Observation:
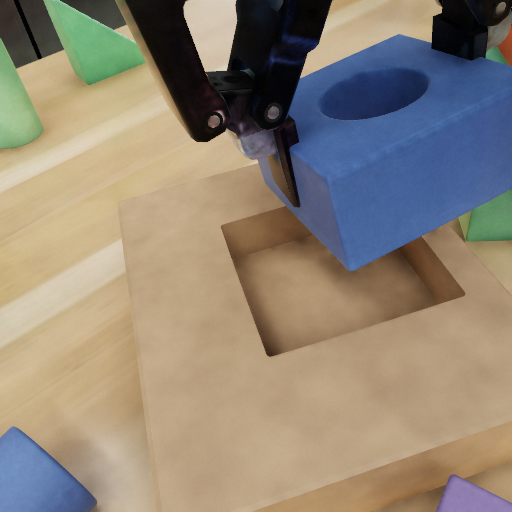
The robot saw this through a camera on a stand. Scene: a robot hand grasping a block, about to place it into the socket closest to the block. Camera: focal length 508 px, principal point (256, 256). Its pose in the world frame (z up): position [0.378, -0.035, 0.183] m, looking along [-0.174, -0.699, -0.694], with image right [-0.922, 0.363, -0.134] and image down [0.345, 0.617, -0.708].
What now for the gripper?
Swing the block's rear end 9 deg right and 3 deg closer to the camera, pivoting on its bottom. Twist it 8 deg clockwise, as seen from its rear end. Shift the block 21 mm left and 20 mm closer to the camera. Then guide it straight in.

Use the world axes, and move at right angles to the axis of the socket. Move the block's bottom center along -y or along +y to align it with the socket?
+y

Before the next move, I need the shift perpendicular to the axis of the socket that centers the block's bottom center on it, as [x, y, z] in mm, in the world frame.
[28.1, 6.7, 0.0]

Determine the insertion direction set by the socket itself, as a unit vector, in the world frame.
[0.00, 0.00, -1.00]

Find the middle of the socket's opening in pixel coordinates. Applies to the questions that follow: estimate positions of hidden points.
(330, 256)

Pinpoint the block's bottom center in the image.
(383, 181)

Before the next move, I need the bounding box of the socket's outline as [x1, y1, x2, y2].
[219, 180, 469, 359]

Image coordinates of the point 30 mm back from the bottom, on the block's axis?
(373, 112)

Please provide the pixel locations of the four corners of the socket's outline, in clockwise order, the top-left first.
(219, 224), (376, 180), (469, 294), (267, 359)

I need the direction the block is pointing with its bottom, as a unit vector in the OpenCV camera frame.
[0.29, 0.74, 0.61]

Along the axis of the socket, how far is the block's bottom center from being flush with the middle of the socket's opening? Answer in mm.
23 mm

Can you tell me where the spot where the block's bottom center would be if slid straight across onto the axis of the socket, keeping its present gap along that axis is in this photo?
(328, 213)

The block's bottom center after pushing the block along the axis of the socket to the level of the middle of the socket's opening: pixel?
(381, 223)

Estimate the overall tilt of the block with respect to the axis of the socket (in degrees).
10 deg
